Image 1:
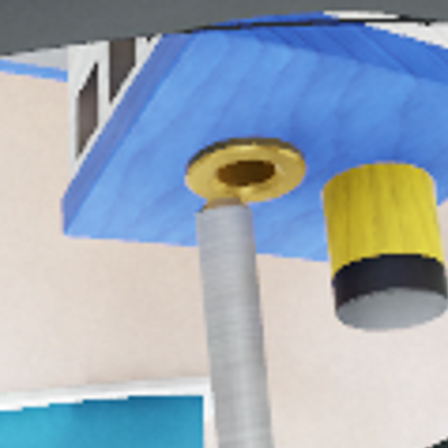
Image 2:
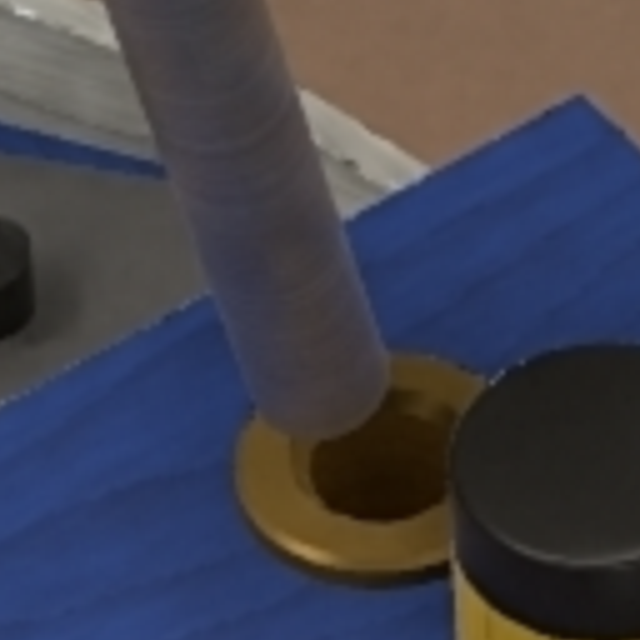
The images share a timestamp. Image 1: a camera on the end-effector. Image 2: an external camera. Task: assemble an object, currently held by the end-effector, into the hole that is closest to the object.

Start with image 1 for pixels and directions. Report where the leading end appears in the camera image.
[222, 200]
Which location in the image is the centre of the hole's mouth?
[246, 178]
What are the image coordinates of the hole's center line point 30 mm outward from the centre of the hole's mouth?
[263, 372]
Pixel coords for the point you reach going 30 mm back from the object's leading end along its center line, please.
[241, 407]
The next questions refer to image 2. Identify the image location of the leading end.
[325, 393]
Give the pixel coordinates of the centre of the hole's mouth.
[382, 454]
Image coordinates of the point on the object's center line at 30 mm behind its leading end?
[227, 121]
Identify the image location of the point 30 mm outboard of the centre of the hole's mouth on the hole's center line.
[357, 73]
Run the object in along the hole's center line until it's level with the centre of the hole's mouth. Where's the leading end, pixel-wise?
[328, 435]
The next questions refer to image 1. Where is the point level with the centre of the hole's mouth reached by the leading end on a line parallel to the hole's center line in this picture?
[221, 180]
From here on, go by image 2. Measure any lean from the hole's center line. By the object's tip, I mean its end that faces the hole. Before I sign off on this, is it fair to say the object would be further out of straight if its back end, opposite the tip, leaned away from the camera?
No
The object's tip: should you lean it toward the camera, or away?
toward
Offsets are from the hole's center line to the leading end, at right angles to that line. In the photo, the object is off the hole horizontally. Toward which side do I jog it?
The right side
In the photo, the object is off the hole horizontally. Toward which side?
The left side
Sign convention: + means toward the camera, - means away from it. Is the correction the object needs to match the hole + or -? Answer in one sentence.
The correction is +.
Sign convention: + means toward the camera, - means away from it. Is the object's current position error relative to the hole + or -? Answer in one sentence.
The error is -.
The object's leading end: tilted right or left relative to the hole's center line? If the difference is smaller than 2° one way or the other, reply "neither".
right
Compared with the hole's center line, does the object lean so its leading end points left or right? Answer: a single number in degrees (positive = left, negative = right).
-8
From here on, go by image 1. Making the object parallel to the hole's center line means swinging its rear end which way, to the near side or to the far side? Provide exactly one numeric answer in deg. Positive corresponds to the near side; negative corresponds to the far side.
16
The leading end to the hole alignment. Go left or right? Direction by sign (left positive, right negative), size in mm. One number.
-3.5
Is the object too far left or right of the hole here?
left
